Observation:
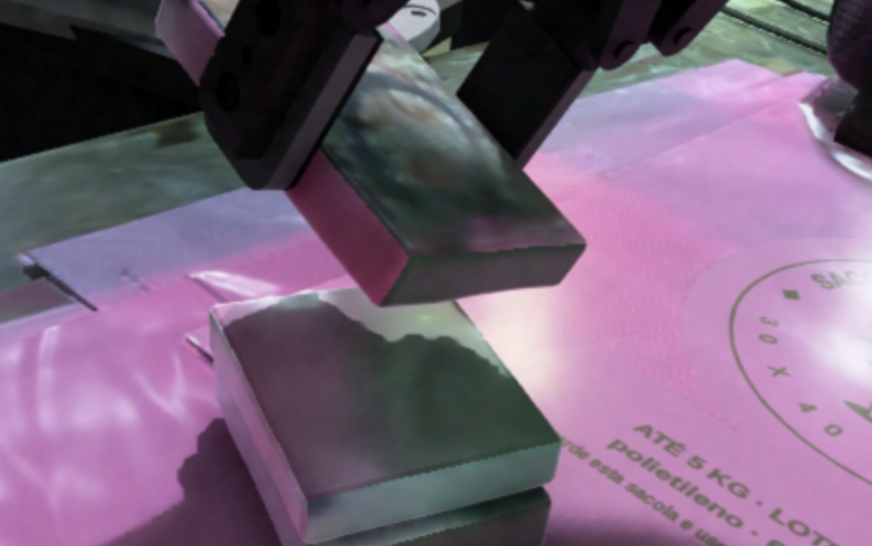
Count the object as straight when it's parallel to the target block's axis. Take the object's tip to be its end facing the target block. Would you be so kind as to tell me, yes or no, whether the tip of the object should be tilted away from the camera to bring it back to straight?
No
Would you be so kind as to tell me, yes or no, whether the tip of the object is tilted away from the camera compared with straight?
Yes
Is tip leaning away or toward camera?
away
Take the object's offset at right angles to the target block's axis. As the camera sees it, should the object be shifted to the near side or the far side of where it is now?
the near side
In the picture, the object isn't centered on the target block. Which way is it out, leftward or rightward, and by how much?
Leftward, 7 mm
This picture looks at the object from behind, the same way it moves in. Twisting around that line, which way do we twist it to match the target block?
Clockwise.
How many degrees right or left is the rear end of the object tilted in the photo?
22° right.
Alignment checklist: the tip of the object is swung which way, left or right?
left
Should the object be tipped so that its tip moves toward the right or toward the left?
Its tip should move toward the right.
